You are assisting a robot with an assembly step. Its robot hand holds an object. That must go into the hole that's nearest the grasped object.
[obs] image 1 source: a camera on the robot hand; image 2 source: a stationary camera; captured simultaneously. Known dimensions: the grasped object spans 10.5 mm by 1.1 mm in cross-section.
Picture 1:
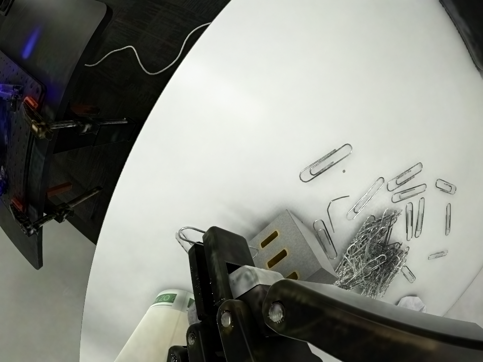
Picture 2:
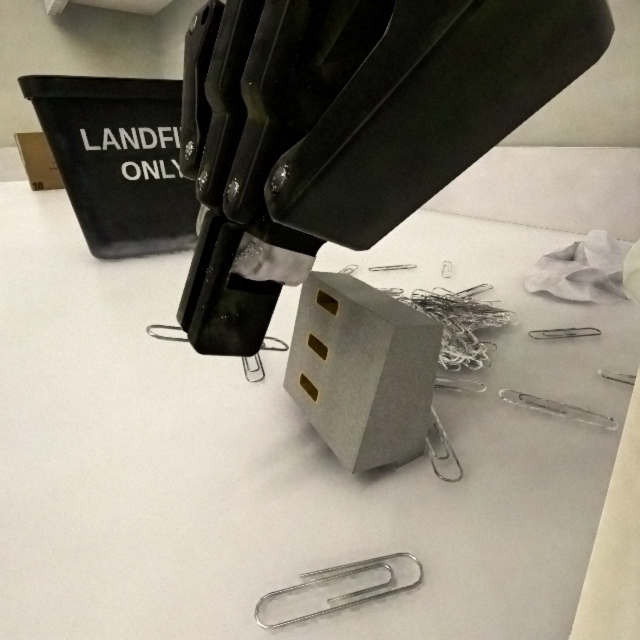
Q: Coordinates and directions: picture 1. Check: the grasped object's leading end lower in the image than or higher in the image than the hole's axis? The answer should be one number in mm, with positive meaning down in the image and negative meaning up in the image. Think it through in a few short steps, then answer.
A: Leading end at (256, 255), hole at (277, 258)
Gap along the axis ≈ 15.9 mm
Pushed straight in, it lands at (274, 265)
Its miss has a component of 7.3 px down in the image
Scale that way ≈ 1.62 px/mm
Offset = 7.3 / 1.62 = 4.5 mm
Answer: 4.5
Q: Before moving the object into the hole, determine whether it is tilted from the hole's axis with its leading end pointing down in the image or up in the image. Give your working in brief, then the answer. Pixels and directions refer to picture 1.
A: Leading end at (256, 255)
30 mm back along its center line: (213, 243)
If it were straight, that would be at (216, 230)
The difference has a component of 12.0 px down in the image
At about 2.02 px/mm, that's 12.0 / 2.02 = 5.9 mm
Its rear end leans asin(5.9 / 30) = 11° that way, so its leading end points up in the image
Answer: Up
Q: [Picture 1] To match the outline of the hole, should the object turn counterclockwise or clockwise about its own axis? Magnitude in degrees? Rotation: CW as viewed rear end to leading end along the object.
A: 1° counterclockwise
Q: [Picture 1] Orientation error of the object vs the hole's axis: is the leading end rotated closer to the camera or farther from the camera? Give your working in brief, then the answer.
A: Leading end at (256, 255)
30 mm back along its center line: (213, 243)
If it were straight, that would be at (216, 230)
The difference has a component of 3.1 px closer to the camera
At about 0.92 px/mm, that's 3.1 / 0.92 = 3.4 mm
Its rear end leans asin(3.4 / 30) = 7° that way, so its leading end points farther from the camera
Answer: Farther
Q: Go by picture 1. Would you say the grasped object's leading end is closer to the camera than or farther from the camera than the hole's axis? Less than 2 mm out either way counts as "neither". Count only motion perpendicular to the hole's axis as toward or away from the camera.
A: neither
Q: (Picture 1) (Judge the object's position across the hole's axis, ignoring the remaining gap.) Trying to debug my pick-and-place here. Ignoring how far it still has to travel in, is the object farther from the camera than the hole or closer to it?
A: Closer
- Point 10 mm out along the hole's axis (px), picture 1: (266, 252)
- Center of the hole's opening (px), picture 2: (317, 346)
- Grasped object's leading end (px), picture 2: (286, 344)
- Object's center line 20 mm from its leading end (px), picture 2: (239, 340)
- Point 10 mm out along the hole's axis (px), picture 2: (295, 347)
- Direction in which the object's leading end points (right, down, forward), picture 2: [0.73, 0.12, 0.67]
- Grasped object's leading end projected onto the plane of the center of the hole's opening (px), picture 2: (323, 343)
